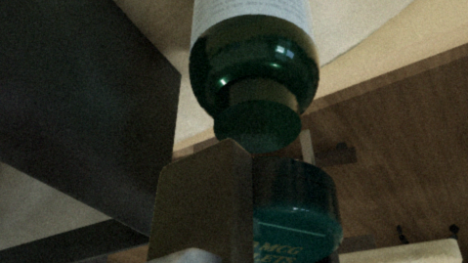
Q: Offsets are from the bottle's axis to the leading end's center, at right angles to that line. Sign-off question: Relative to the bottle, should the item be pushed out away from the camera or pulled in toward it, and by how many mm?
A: Out away from the camera, 15 mm
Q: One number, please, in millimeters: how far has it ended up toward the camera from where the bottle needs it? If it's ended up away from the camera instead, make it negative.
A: +15 mm
